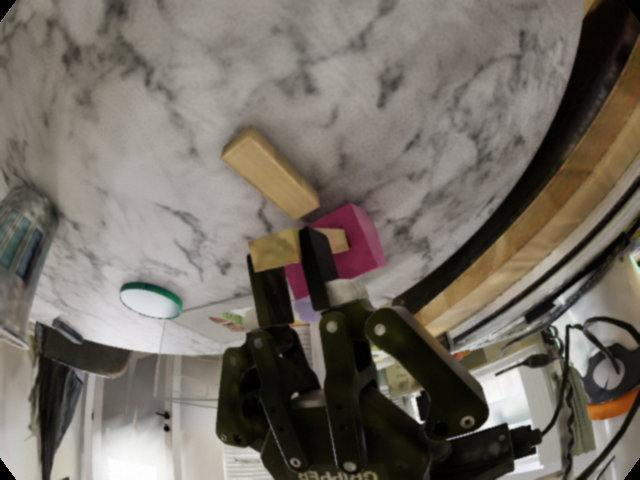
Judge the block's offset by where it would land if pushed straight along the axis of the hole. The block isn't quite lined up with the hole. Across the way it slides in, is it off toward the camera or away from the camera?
toward

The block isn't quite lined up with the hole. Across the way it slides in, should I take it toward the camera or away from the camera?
away

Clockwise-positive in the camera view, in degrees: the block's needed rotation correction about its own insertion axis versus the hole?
-10°

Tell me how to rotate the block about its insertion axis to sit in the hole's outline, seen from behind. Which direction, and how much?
Counterclockwise, 10 degrees

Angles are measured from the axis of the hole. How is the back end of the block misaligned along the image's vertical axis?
Tilted down

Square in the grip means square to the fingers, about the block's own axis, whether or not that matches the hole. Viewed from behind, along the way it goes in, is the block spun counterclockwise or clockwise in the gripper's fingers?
clockwise

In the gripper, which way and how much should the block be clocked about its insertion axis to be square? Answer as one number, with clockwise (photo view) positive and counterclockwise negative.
-7°

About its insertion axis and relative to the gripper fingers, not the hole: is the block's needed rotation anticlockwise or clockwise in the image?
anticlockwise
